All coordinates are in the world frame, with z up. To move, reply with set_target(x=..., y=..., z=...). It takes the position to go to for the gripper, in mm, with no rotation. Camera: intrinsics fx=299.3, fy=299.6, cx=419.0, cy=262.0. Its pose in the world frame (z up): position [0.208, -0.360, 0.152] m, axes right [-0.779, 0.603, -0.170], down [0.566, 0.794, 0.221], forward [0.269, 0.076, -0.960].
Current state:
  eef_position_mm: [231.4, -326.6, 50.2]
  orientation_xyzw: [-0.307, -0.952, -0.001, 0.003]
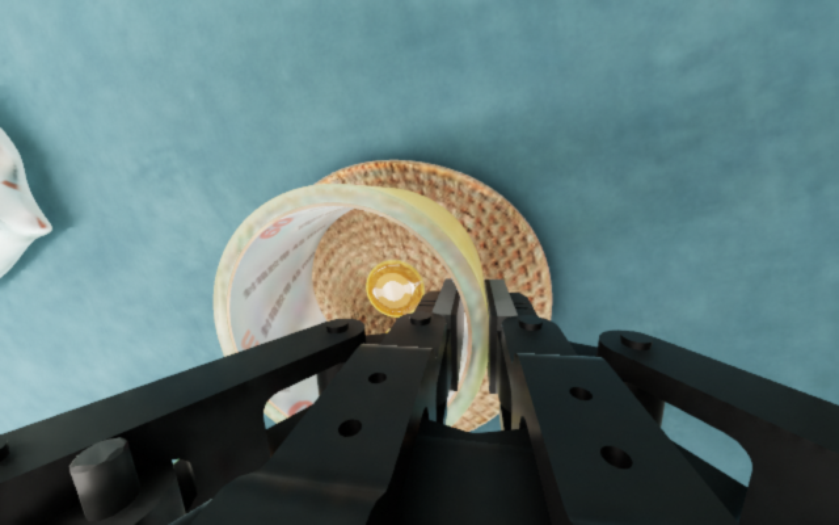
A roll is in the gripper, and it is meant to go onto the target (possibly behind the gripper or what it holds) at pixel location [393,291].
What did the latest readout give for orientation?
[-0.307, -0.952, -0.001, 0.003]
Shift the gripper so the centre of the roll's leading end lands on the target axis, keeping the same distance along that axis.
set_target(x=233.8, y=-321.8, z=50.2)
